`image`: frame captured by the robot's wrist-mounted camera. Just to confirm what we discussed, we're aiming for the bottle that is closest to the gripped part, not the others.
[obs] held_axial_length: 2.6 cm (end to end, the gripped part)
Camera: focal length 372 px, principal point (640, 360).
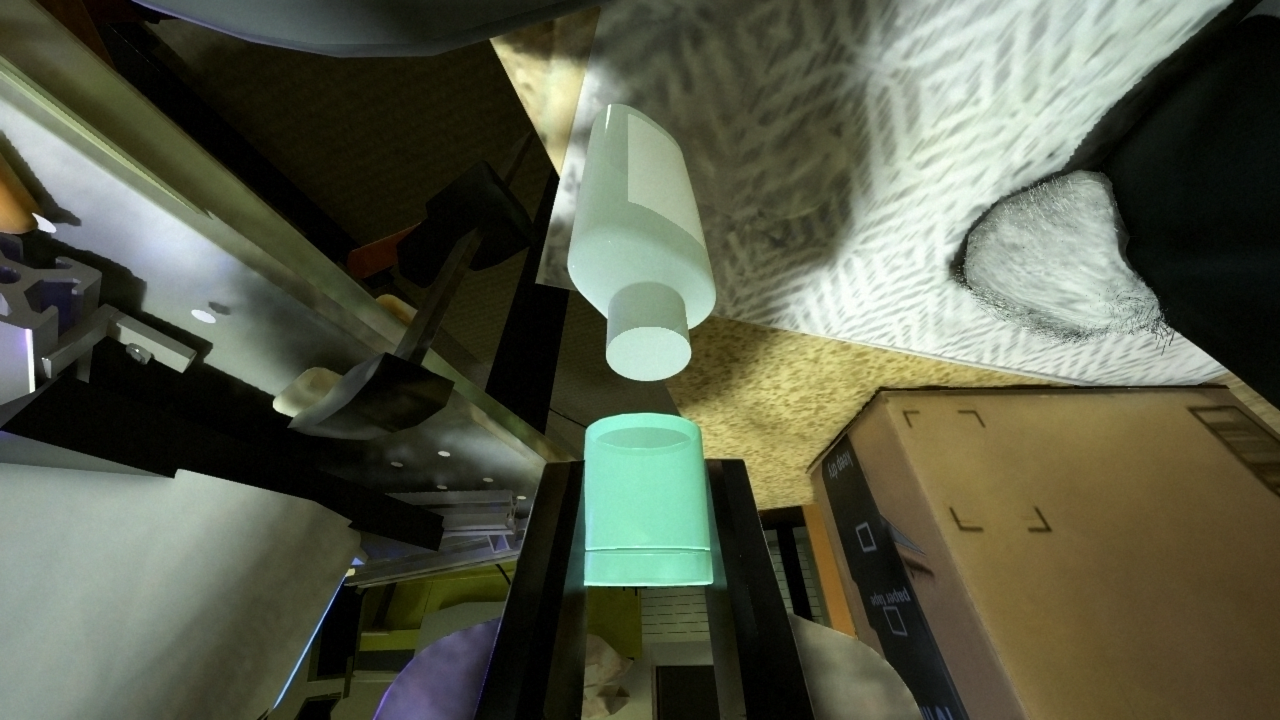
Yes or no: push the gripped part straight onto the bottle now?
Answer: No. Tilt the gripped part's rear end 10° toward the viewer, pivoting on its leading end. Move the gripped part 1.6 mm to the right and 6.6 mm toward the viewer. Then push it straight on.
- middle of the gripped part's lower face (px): (643, 432)
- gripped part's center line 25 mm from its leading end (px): (645, 580)
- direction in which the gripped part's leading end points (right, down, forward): [-0.01, -0.87, 0.49]
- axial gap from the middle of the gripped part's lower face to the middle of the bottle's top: 14.0 mm
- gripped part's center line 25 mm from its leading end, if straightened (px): (647, 578)
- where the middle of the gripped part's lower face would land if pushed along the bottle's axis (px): (641, 375)
